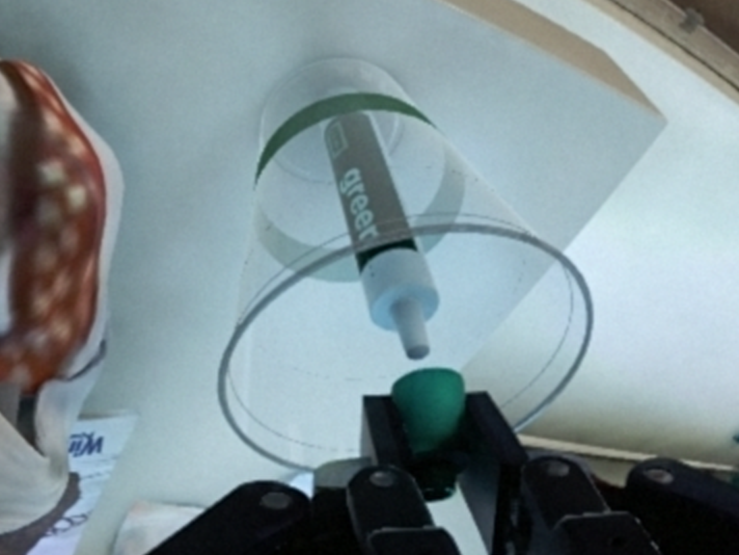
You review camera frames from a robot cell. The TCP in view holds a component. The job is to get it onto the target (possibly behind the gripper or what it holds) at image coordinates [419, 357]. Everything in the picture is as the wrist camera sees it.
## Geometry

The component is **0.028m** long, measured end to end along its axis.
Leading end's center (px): [426, 383]
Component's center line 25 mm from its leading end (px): [432, 484]
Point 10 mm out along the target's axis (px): [430, 391]
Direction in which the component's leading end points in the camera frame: [0.03, -0.81, 0.58]
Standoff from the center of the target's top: 5 mm
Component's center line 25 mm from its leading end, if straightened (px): [454, 474]
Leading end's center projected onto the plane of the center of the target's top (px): [422, 368]
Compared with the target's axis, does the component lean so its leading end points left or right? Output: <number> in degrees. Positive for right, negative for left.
12
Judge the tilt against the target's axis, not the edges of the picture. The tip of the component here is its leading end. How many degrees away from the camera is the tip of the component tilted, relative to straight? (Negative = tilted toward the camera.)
-7°
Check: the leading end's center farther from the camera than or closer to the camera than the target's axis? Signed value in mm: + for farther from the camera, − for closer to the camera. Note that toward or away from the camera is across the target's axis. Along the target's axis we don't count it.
4
